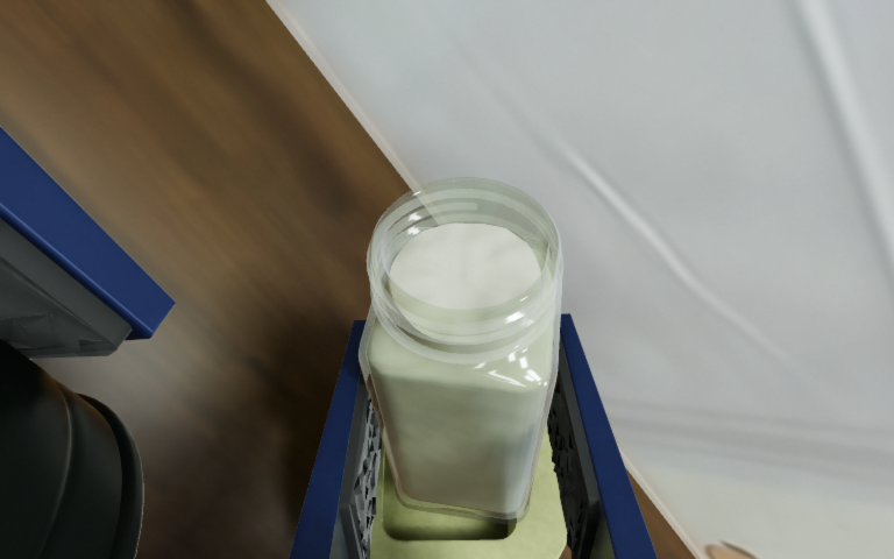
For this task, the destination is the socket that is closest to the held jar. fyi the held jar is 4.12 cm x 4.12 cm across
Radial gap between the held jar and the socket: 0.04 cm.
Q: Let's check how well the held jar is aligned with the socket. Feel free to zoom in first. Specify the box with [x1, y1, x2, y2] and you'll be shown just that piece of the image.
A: [250, 129, 680, 559]
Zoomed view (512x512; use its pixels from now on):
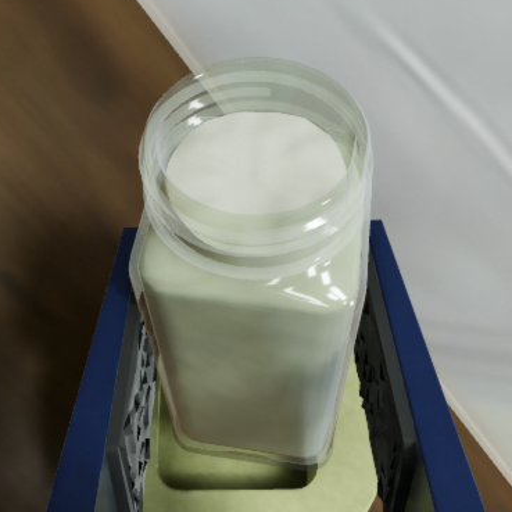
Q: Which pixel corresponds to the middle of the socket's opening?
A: [236, 406]
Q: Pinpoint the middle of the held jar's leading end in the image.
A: [259, 383]
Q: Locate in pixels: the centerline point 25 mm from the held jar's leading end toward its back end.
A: [259, 341]
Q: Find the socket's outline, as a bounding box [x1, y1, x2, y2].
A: [155, 331, 320, 490]
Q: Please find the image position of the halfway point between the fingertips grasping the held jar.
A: [253, 273]
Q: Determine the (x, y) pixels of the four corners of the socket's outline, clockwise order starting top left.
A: [161, 331], [306, 332], [320, 489], [155, 490]
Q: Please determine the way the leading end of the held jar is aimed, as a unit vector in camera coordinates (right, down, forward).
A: [0.03, 0.63, 0.78]
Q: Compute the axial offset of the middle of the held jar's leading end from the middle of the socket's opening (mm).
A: 5.9
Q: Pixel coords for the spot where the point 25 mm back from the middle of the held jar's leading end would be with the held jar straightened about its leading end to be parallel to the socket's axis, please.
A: [271, 350]
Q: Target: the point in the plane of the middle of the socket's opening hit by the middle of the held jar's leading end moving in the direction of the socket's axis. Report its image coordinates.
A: [257, 390]
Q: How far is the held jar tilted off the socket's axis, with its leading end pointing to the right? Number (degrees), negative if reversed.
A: 8
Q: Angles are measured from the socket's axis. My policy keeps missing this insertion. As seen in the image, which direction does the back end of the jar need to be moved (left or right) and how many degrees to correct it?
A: Right, 8 degrees
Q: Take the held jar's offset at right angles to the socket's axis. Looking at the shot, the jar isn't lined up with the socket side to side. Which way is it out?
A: Right
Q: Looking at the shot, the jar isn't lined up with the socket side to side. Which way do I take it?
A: Left
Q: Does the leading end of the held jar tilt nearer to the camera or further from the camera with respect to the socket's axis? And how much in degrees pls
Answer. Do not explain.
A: 3° nearer
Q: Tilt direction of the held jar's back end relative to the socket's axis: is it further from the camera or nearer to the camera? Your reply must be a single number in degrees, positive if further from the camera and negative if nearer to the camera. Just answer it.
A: 3
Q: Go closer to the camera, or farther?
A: Closer.
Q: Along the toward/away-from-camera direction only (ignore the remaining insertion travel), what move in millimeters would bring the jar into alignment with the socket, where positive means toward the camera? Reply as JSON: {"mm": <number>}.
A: {"mm": 6.0}
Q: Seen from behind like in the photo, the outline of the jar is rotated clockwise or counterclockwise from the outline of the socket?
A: clockwise
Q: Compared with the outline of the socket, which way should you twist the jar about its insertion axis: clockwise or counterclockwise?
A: Twist it counterclockwise.
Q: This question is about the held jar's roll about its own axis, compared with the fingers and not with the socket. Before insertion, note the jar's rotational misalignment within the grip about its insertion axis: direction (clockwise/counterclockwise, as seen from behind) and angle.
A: Clockwise, 10°
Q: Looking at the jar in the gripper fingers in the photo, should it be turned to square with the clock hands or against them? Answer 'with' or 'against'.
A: against
